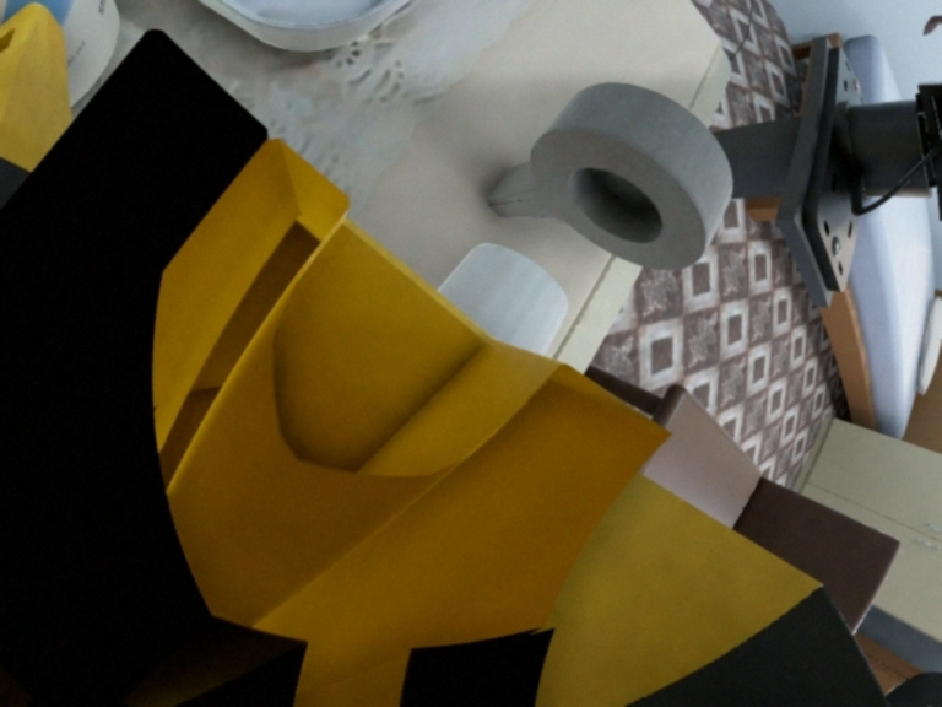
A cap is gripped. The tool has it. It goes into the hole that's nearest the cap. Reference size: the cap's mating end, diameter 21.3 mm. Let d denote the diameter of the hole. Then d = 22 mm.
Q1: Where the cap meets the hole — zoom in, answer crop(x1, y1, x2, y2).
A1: crop(430, 0, 850, 420)
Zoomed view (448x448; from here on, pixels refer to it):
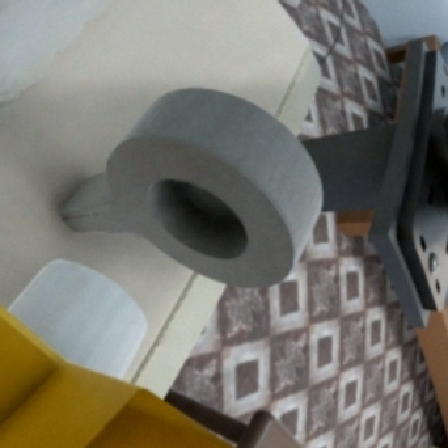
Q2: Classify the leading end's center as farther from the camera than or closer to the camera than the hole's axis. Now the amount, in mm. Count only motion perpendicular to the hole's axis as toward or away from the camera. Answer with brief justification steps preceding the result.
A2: Leading end at x=97, y=296, hole at x=196, y=221
Gap along the axis ≈ 25.4 mm
Pushed straight in, it lands at x=170, y=190
Its miss has a component of 11.1 px closer to the camera
Scale that way ≈ 2.7 px/mm
Offset = 11.1 / 2.7 = 4.1 mm
=> 4.1 mm closer
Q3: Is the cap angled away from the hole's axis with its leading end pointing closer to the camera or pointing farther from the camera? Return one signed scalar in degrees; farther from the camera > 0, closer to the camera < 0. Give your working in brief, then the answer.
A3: If it were straight, the cap would be seen about 74° from end-on
It's seen about 68° from end-on
Its back end leans 74 - 68 = 6° closer to the camera, so its leading end points farther from the camera
=> 6
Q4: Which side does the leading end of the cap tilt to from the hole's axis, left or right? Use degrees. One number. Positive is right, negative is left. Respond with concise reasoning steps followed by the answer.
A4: Leading end at x=97, y=296
10 mm back along its center line: x=65, y=344
If it were straight, that would be at x=64, y=345
The difference has a component of 0.8 px right
At about 6.15 px/mm, that's 0.8 / 6.15 = 0.1 mm
Its back end leans asin(0.1 / 10) = 1° that way, so its leading end points left
=> -1
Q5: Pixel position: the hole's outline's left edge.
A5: x=148, y=189
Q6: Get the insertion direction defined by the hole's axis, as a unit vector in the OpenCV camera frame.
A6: [0.57, -0.82, 0.07]
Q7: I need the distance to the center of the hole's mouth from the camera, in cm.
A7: 9.0 cm
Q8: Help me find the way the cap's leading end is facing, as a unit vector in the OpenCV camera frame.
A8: [0.55, -0.82, 0.16]
